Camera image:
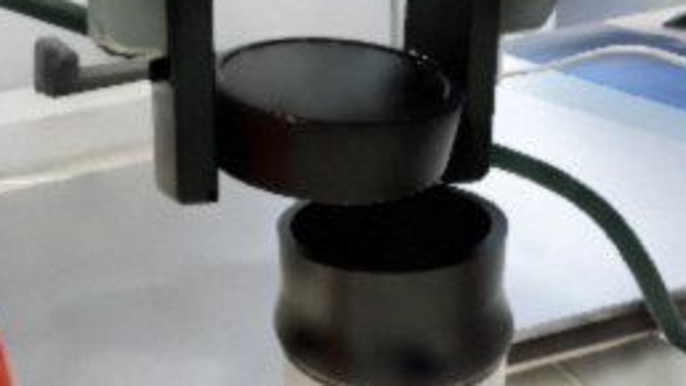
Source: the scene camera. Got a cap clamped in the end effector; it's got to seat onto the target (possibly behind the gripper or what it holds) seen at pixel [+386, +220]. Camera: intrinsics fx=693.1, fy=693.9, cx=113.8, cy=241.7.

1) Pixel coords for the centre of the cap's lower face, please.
(318, 144)
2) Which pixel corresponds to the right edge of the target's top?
(507, 216)
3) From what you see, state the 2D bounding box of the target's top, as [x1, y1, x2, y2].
[276, 178, 509, 273]
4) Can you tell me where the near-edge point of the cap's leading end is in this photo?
(312, 203)
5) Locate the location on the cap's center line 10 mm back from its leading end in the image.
(326, 94)
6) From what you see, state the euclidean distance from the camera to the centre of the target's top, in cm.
14.0 cm
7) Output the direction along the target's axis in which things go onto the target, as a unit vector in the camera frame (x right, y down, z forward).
[0.16, 0.89, 0.43]
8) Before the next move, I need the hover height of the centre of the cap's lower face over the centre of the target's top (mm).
13.9
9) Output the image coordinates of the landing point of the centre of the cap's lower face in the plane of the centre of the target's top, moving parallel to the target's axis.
(321, 210)
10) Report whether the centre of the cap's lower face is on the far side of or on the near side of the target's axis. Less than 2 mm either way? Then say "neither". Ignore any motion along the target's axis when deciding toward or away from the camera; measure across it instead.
Far side
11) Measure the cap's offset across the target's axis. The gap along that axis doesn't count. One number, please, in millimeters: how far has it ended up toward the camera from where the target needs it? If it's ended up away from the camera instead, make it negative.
-5.2 mm
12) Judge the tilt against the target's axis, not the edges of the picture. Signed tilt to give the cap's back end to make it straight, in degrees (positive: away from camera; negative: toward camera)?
+6°
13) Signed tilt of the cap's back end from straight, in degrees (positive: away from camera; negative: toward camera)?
-6°
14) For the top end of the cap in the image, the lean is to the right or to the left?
right
